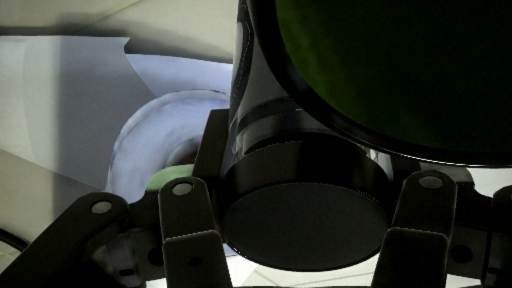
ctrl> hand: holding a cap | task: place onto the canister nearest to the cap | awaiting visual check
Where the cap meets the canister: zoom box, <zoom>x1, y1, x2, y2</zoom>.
<zoom>160, 0, 420, 260</zoom>
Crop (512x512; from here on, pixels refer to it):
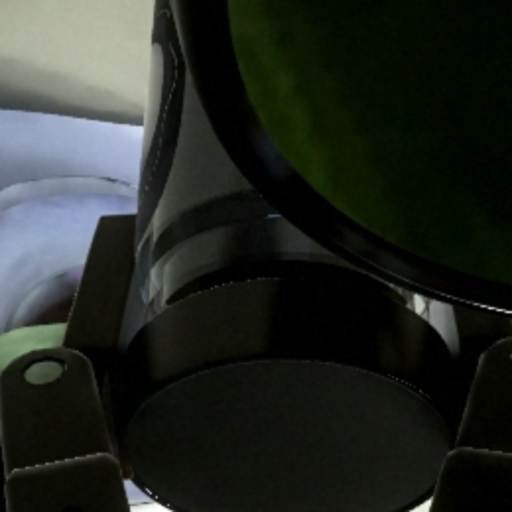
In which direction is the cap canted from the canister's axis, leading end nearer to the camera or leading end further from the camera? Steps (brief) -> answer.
If it were straight, the cap would be seen about 62° from end-on
It's seen about 55° from end-on
Its back end leans 62 - 55 = 7° nearer to the camera, so its leading end points further from the camera
So: further
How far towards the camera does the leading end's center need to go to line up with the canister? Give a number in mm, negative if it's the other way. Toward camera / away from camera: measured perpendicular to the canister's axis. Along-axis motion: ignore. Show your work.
Leading end at (286, 381), canister at (285, 297)
Gap along the axis ≈ 13.1 mm
Pushed straight on, it lands at (286, 299)
Its miss has a component of 1.8 px further from the camera
Scale that way ≈ 3.71 px/mm
Offset = 1.8 / 3.71 = 0.5 mm
So: 0.5
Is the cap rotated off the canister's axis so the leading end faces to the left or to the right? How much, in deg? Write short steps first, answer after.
Leading end at (286, 381)
10 mm back along its center line: (286, 444)
If it were straight, that would be at (286, 449)
The difference has a component of 0.2 px to the right
At about 7.68 px/mm, that's 0.2 / 7.68 = 0.0 mm
Its back end leans asin(0.0 / 10) = 0° that way
So: 0°
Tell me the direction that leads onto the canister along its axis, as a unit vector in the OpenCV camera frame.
[0.05, -0.85, 0.53]
